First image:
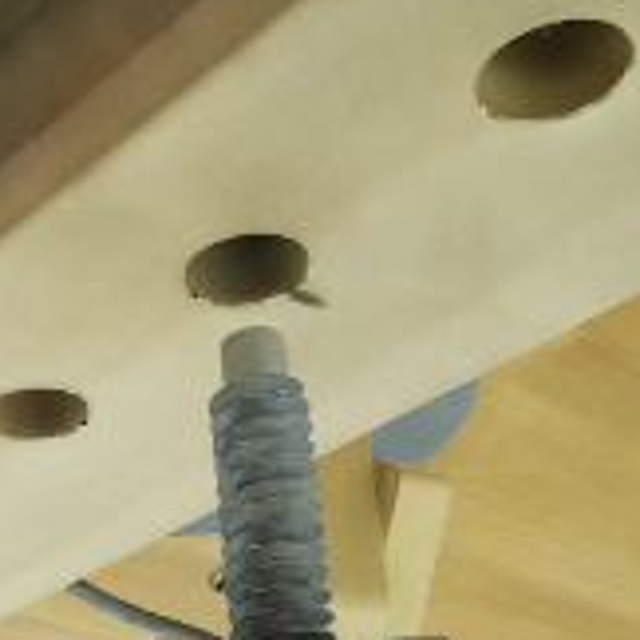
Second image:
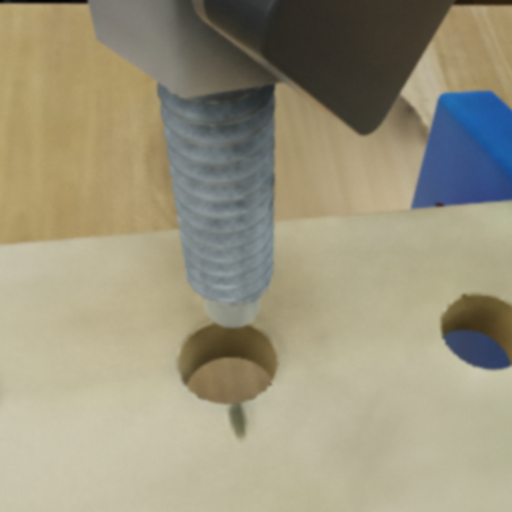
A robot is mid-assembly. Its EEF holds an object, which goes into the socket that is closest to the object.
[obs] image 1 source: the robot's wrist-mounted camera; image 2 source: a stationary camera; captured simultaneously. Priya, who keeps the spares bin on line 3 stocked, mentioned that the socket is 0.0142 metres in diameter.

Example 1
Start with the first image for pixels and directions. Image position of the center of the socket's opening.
x=247, y=271

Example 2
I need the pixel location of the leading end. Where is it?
x=252, y=340

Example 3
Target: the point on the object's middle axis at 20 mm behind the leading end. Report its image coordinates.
x=269, y=506

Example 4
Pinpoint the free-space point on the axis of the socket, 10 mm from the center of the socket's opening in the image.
x=255, y=349

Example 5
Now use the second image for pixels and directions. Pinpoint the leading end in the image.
x=232, y=307

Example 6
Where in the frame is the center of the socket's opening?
x=228, y=360

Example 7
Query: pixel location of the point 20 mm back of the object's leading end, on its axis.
x=225, y=201

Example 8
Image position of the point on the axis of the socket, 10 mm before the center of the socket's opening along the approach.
x=225, y=320

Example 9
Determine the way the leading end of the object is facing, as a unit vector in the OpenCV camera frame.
[-0.10, 0.47, 0.88]

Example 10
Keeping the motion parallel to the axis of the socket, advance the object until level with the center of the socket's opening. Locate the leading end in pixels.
x=235, y=349

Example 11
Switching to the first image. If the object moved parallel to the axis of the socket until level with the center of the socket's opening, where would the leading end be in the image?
x=243, y=261

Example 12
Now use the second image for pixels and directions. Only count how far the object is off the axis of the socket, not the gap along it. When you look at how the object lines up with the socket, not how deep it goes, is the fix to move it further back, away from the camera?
No

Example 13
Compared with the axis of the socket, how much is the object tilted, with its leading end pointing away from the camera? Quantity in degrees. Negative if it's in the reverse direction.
1
